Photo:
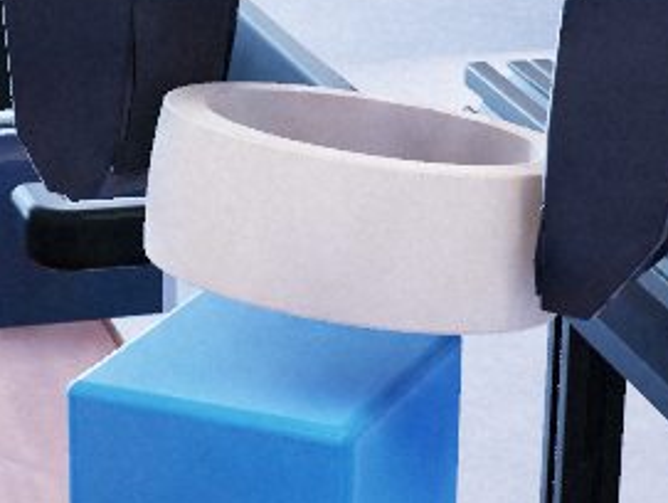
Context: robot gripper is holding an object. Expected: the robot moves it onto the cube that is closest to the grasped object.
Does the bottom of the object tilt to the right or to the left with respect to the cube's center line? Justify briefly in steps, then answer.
Bottom at [351, 278]
10 mm back along its center line: [367, 176]
If it were straight, that would be at [354, 178]
The difference has a component of 13.4 px to the right
At about 10.58 px/mm, that's 13.4 / 10.58 = 1.3 mm
Its upper end leans asin(1.3 / 10) = 7° that way, so its bottom points to the left
Final answer: left
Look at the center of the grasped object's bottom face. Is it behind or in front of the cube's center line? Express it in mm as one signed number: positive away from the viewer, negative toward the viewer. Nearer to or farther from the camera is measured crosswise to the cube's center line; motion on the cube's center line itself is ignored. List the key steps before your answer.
Bottom at [351, 278], cube at [271, 351]
Gap along the axis ≈ 6.7 mm
Pushed straight on, it lands at [350, 344]
Its miss has a component of 8.8 px away from the viewer
Scale that way ≈ 3.7 px/mm
Offset = 8.8 / 3.7 = 2.4 mm
Final answer: 2.4
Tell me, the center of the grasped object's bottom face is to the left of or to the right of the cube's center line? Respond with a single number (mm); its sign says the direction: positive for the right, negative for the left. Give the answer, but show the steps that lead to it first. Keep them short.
Bottom at [351, 278], cube at [271, 351]
Gap along the axis ≈ 6.7 mm
Pushed straight on, it lands at [350, 344]
Its miss has a component of 79.5 px to the right
Scale that way ≈ 10.42 px/mm
Offset = 79.5 / 10.42 = 7.6 mm
Final answer: 7.6
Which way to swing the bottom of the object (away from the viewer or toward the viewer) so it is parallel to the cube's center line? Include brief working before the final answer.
If it were straight, the object would be seen about 71° from end-on
It's seen about 78° from end-on
Its upper end leans 78 - 71 = 7° away from the viewer, so its bottom points toward the viewer
Final answer: away
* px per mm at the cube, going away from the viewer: 3.7
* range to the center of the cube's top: 25.4 cm
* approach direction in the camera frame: [-0.03, 0.93, 0.36]
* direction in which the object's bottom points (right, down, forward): [-0.15, 0.96, 0.23]
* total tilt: 10°
